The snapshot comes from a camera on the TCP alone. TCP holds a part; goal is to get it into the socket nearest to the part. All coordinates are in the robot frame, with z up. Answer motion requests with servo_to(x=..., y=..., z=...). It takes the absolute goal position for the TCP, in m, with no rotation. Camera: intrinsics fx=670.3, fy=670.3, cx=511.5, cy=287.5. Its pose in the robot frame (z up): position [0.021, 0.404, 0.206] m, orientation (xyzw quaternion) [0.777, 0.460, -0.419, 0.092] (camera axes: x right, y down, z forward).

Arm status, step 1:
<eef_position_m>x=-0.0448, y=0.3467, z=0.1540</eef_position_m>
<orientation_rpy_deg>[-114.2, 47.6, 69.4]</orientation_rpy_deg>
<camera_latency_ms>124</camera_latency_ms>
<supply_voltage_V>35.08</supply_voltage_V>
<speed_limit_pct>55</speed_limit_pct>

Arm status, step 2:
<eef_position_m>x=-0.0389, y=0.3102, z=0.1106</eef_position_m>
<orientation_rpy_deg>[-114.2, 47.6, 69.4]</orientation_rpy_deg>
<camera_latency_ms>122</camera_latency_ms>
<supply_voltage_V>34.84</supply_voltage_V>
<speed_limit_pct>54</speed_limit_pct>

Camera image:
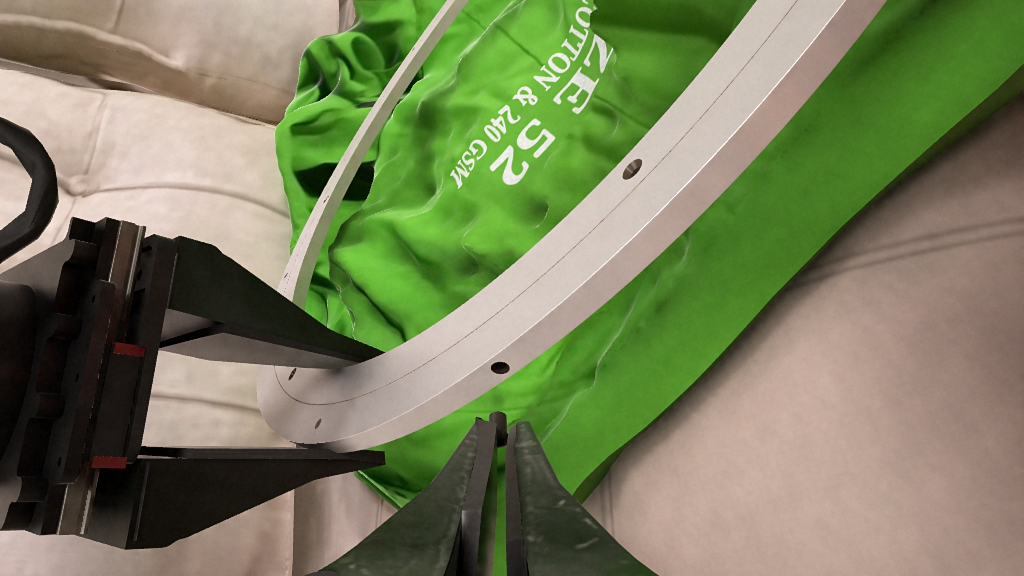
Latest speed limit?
54%

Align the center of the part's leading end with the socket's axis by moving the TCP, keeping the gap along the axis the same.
servo_to(x=-0.0402, y=0.3155, z=0.1143)
